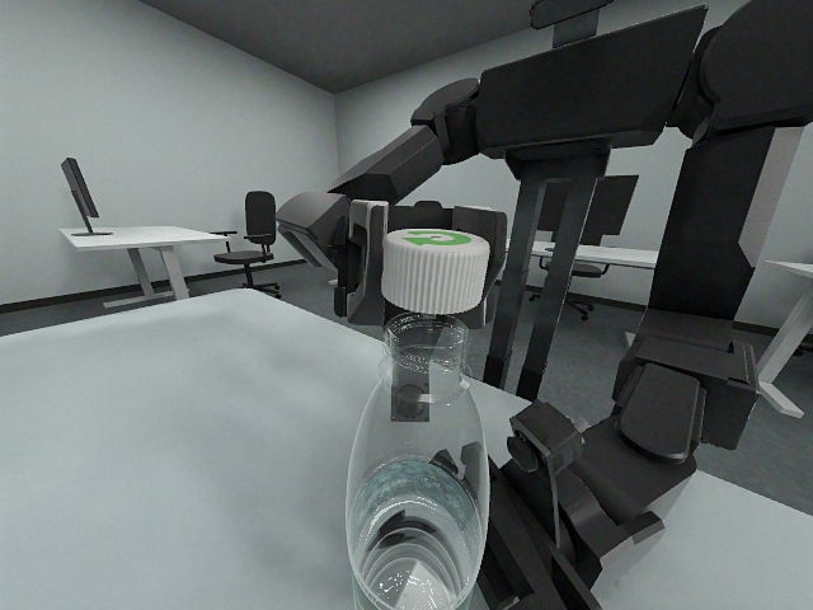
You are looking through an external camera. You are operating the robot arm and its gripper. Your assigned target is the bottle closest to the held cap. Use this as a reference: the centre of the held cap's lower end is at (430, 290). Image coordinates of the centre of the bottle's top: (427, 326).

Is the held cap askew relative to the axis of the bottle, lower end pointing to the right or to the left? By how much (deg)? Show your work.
Lower end at (430, 290)
10 mm back along its center line: (433, 260)
If it were straight, that would be at (432, 259)
The difference has a component of 0.7 px to the right
At about 3.28 px/mm, that's 0.7 / 3.28 = 0.2 mm
Its top leans asin(0.2 / 10) = 1° that way, so its lower end points to the left
=> left, 1 degree
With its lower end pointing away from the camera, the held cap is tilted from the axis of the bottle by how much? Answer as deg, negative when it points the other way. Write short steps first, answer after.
If it were straight, the held cap would be seen about 72° from end-on
It's seen about 67° from end-on
Its top leans 72 - 67 = 5° nearer to the camera, so its lower end points further from the camera
=> +5
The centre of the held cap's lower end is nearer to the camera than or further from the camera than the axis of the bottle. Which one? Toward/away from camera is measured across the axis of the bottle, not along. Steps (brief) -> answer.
Lower end at (430, 290), bottle at (427, 326)
Gap along the axis ≈ 11.4 mm
Pushed straight on, it lands at (428, 322)
Its miss has a component of 4.2 px further from the camera
Scale that way ≈ 1.3 px/mm
Offset = 4.2 / 1.3 = 3.2 mm
=> further
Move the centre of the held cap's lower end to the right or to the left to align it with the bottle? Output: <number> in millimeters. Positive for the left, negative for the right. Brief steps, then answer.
Lower end at (430, 290), bottle at (427, 326)
Gap along the axis ≈ 11.4 mm
Pushed straight on, it lands at (428, 322)
Its miss has a component of 0.9 px to the right
Scale that way ≈ 3.01 px/mm
Offset = 0.9 / 3.01 = 0.3 mm
=> +0.3
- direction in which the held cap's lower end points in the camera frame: [-0.04, 0.89, 0.45]
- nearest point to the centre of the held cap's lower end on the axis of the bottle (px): (429, 293)
